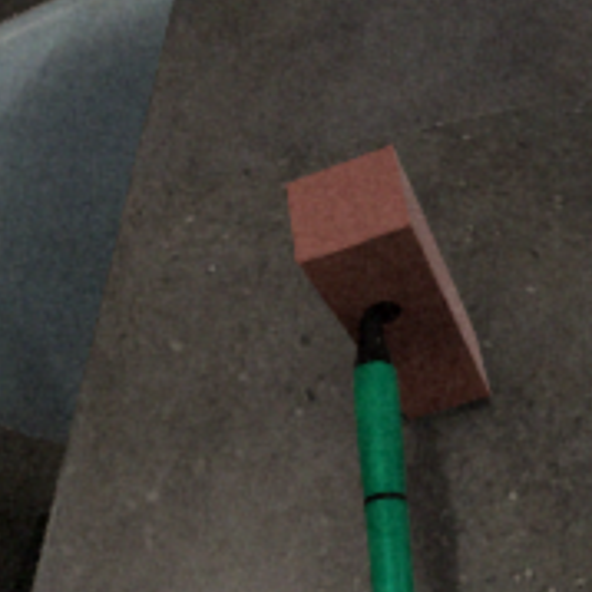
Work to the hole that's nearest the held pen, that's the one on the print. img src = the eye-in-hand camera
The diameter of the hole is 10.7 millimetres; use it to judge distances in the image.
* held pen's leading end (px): (369, 318)
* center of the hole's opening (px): (382, 313)
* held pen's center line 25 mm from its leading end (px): (376, 397)
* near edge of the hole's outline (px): (380, 302)
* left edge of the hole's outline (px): (363, 317)
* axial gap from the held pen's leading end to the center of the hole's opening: 0.6 mm
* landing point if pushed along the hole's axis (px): (369, 316)
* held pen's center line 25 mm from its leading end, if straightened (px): (384, 396)
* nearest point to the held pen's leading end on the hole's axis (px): (382, 315)

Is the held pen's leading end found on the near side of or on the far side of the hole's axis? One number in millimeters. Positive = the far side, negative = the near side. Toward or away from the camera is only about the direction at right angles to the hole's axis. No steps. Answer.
0.4

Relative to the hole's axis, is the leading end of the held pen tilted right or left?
right

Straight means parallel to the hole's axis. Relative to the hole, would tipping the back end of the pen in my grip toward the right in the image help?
Yes
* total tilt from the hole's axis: 4°
